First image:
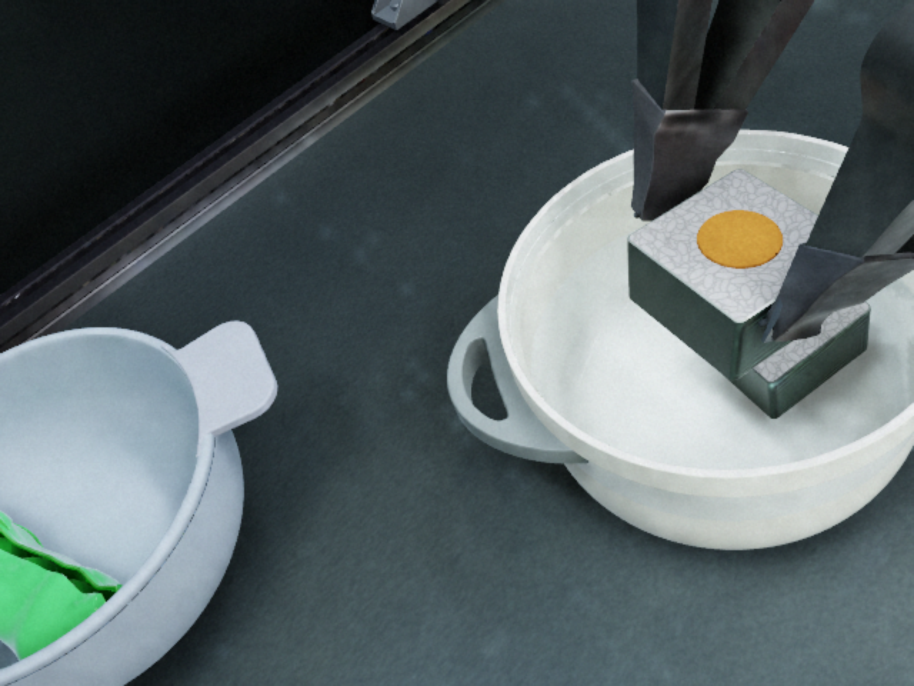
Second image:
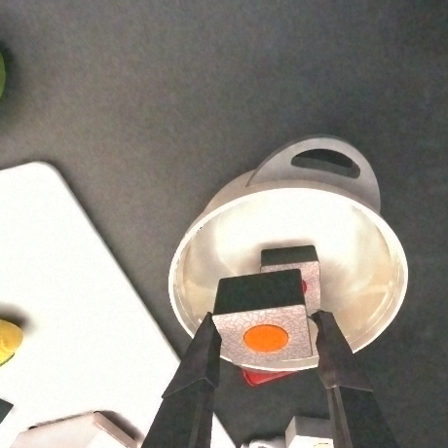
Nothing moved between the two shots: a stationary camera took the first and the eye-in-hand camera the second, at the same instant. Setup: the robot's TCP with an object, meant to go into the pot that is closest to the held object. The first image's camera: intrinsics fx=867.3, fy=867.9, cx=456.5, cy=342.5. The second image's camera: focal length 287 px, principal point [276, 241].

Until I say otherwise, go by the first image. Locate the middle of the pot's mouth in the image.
[717, 277]
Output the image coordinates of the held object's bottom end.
[732, 302]
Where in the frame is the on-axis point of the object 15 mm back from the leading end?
[737, 258]
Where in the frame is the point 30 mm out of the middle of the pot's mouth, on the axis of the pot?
[714, 192]
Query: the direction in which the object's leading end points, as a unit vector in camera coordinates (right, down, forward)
[0.16, 0.65, 0.75]
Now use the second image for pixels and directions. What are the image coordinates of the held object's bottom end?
[266, 299]
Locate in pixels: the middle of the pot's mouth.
[289, 299]
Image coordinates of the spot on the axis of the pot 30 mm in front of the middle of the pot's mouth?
[294, 350]
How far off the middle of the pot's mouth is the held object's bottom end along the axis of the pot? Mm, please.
3 mm
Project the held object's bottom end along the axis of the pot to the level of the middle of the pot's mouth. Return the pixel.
[266, 294]
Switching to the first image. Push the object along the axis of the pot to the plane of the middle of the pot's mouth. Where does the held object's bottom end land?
[732, 311]
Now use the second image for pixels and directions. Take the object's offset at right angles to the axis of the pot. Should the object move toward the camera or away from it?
away
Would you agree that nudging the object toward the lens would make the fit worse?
Yes
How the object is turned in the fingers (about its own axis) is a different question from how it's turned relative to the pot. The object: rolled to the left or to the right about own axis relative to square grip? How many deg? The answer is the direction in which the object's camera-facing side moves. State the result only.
8° left
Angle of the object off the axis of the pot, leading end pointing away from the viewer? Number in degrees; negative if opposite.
-6
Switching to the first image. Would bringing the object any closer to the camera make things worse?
Yes
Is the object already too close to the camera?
Yes
